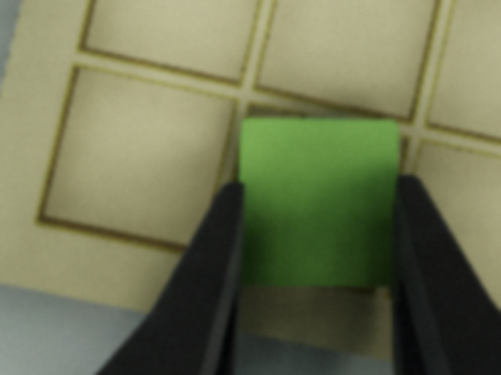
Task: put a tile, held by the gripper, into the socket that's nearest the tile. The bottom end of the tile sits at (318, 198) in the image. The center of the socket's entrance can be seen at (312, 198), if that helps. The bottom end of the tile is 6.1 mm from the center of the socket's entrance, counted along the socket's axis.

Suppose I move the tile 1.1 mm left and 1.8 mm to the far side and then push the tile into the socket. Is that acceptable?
Not yet. Tilt the tile's tail end 3° right and 10° to the far side, pivoting on its leading end. Turn it 12° clockwise, as seen from its tail end. Then make that move, and push it straight in.
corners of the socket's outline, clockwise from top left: (251, 104), (407, 138), (372, 291), (214, 259)
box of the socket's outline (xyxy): [214, 104, 407, 291]
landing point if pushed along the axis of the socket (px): (318, 186)
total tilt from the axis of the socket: 10°
